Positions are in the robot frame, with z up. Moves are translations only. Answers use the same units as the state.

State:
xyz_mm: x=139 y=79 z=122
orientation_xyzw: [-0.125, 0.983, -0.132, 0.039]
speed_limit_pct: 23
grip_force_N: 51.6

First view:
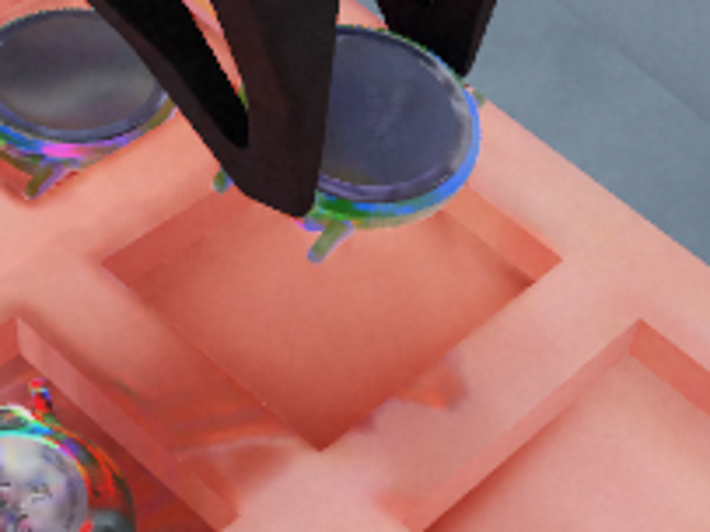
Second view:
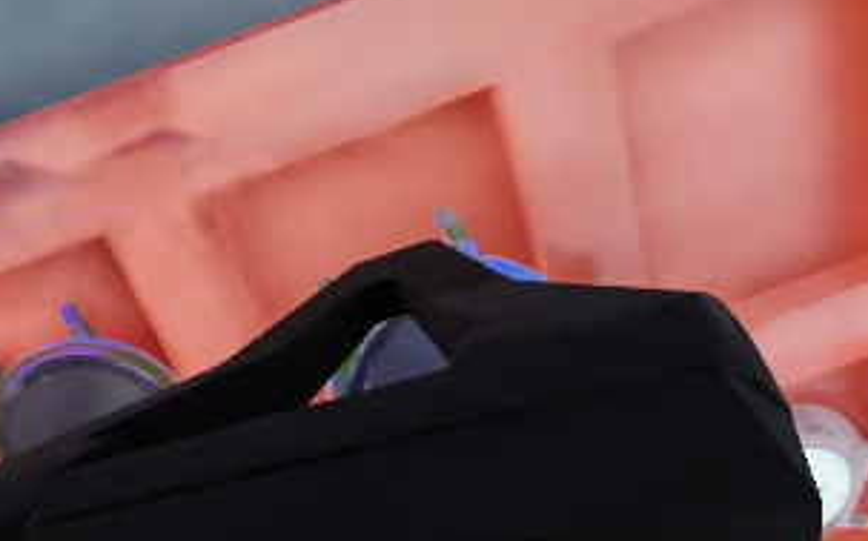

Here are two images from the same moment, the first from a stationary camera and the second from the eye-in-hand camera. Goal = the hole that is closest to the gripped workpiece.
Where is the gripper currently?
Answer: x=139 y=79 z=122
